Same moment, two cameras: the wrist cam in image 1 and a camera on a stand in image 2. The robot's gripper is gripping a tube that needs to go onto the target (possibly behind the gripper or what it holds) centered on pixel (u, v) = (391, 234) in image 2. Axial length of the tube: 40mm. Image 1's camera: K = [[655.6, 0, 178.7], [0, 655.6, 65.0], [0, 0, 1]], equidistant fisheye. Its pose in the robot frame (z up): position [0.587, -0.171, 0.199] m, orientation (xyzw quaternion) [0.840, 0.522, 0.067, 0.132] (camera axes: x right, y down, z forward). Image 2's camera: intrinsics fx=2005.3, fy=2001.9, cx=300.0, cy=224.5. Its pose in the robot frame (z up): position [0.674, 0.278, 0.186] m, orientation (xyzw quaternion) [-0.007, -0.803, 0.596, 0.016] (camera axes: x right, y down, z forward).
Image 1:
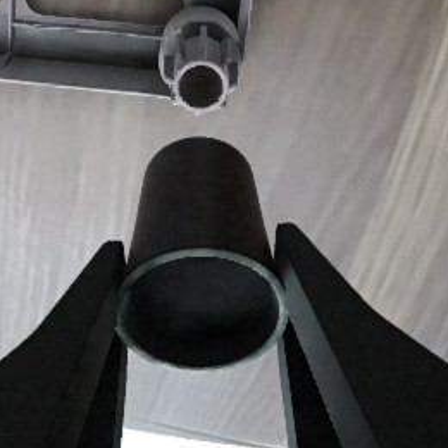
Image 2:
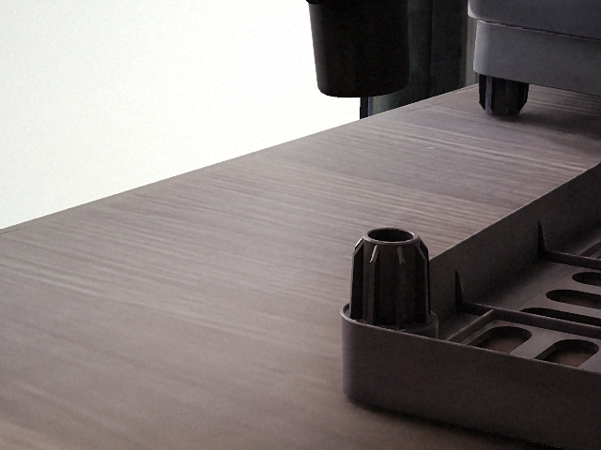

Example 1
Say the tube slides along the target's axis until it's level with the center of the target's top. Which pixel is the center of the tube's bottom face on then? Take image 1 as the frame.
[198, 117]
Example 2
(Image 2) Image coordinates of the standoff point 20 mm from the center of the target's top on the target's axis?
[393, 156]
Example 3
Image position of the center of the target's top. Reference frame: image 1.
[200, 86]
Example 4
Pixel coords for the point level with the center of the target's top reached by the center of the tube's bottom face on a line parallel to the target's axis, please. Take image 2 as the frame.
[360, 229]
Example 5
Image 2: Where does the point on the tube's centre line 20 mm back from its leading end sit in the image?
[358, 7]
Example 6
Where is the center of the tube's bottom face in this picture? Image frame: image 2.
[364, 89]
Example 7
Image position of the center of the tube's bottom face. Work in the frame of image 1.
[198, 181]
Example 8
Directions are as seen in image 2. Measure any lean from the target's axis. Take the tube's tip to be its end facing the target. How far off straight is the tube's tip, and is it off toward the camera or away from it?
2°, toward the camera
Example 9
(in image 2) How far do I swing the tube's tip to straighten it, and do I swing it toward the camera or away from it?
2°, away from the camera
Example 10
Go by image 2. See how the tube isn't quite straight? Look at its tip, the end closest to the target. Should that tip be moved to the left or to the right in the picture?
Left
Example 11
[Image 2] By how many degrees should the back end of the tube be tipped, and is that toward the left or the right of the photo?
5°, toward the right.
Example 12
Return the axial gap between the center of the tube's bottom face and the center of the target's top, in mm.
35.7 mm
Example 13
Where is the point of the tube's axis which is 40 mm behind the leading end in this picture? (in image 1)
[200, 317]
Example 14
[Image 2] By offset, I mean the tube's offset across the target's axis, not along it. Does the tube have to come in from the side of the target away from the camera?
Yes
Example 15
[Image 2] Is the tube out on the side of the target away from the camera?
Yes
